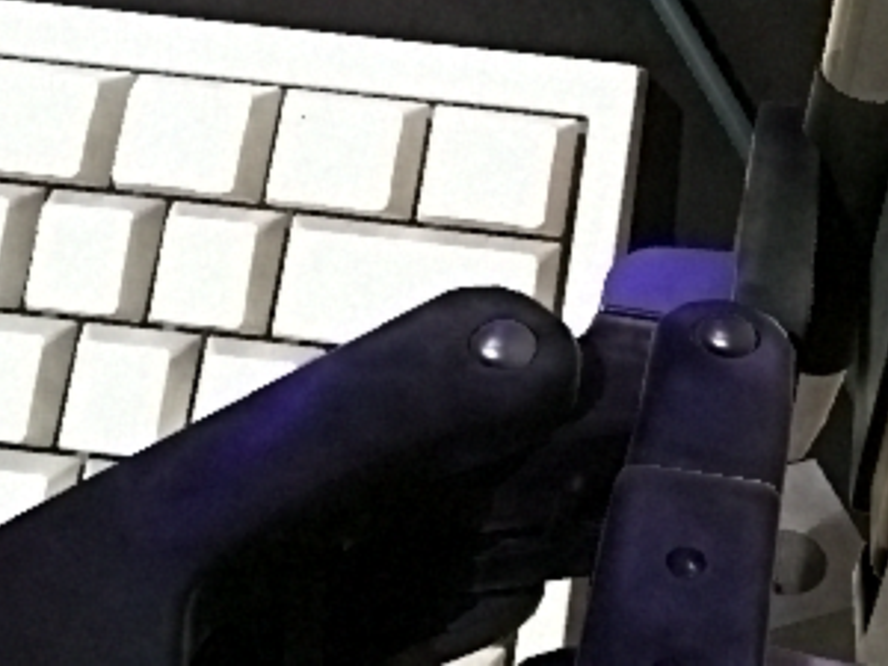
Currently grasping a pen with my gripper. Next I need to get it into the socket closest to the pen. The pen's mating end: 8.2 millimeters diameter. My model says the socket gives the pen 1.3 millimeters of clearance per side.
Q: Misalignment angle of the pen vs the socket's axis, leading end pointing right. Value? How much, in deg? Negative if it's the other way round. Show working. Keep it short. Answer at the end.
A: Leading end at [790, 448]
50 mm back along its center line: [860, 110]
If it were straight, that would be at [834, 80]
The difference has a component of 29.4 px right
At about 9.43 px/mm, that's 29.4 / 9.43 = 3.1 mm
Its tail end leans asin(3.1 / 50) = 4° that way, so its leading end points left
Final answer: -4
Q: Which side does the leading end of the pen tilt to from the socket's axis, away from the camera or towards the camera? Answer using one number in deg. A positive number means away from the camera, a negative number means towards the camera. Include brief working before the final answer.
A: Leading end at [790, 448]
50 mm back along its center line: [860, 110]
If it were straight, that would be at [834, 80]
The difference has a component of 23.8 px towards the camera
At about 4.82 px/mm, that's 23.8 / 4.82 = 4.9 mm
Its tail end leans asin(4.9 / 50) = 6° that way, so its leading end points away from the camera
Final answer: 6
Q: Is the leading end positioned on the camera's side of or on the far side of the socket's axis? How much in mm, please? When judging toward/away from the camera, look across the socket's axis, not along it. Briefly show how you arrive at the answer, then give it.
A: Leading end at [790, 448], socket at [784, 561]
Gap along the axis ≈ 25.5 mm
Pushed straight in, it lands at [771, 612]
Its miss has a component of 52.2 px towards the camera
Scale that way ≈ 6.19 px/mm
Offset = 52.2 / 6.19 = 8.4 mm
Final answer: 8.4 mm to the camera's side
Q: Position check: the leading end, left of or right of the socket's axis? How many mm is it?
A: 1.0 mm left
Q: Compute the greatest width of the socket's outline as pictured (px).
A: 86
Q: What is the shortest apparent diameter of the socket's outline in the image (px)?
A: 65
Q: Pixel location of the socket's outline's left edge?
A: [742, 555]
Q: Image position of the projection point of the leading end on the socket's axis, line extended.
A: [804, 401]
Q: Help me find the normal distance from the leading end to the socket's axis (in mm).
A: 8.5
